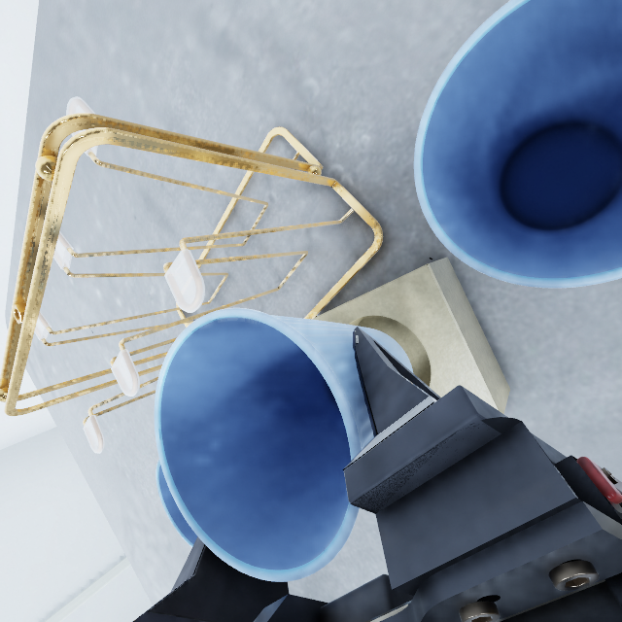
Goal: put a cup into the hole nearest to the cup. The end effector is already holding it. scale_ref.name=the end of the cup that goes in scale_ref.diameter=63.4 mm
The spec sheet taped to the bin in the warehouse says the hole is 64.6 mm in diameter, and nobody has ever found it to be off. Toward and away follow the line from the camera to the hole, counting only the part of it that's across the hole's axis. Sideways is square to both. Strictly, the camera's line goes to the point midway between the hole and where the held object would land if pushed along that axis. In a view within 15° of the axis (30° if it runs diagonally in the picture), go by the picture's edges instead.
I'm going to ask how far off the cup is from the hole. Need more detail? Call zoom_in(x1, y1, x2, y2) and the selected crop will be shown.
zoom_in(180, 260, 520, 600)
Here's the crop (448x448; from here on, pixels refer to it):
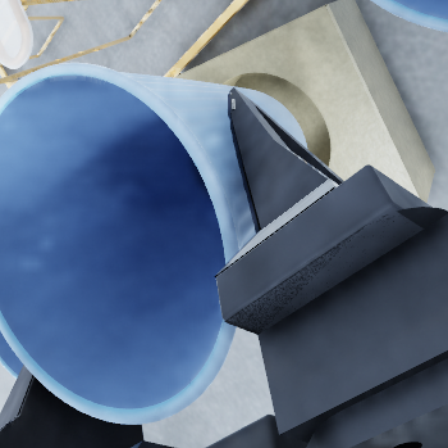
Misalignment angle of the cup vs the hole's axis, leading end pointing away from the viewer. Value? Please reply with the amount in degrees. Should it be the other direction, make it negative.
9
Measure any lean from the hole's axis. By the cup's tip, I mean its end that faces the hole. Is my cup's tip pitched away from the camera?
Yes.
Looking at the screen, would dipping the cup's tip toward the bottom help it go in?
No
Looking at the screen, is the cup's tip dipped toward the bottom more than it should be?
Yes
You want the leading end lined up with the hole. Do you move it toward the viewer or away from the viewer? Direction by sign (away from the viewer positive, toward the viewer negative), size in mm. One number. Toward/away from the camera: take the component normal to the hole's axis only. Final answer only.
2
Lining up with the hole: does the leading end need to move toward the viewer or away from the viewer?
away
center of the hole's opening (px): [262, 138]
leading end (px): [244, 152]
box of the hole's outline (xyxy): [203, 72, 330, 202]
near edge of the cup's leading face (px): [292, 113]
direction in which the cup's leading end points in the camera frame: [0.52, -0.03, 0.86]
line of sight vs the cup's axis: 25 degrees
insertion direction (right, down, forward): [0.56, -0.21, 0.80]
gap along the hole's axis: 21 mm
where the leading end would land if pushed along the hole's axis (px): [263, 136]
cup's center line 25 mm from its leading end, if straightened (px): [217, 175]
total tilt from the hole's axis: 11 degrees
